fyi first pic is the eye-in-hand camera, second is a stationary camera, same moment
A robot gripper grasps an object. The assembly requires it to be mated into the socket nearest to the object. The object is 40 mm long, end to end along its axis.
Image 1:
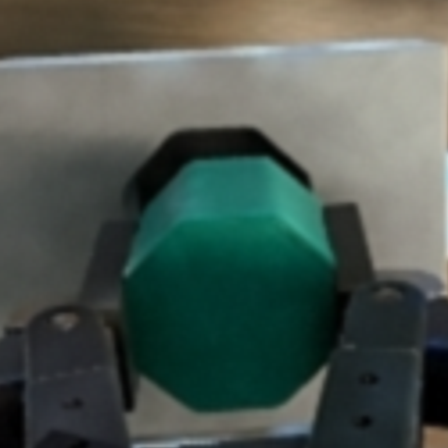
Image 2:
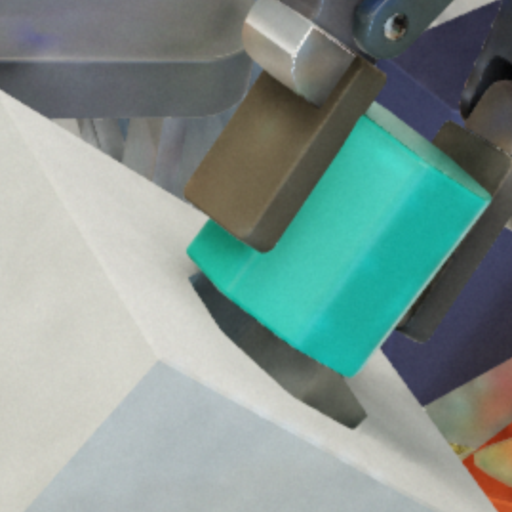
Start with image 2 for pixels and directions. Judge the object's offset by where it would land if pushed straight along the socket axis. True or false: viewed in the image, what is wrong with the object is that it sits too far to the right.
False
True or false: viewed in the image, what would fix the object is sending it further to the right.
True
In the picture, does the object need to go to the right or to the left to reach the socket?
It needs to go to the right.
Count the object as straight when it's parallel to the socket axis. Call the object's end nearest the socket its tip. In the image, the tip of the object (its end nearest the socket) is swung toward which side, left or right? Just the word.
right
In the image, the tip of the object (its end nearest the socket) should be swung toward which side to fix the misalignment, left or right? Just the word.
left
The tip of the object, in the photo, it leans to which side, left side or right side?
right
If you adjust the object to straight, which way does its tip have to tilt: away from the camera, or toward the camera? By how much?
Away from the camera, 4 degrees
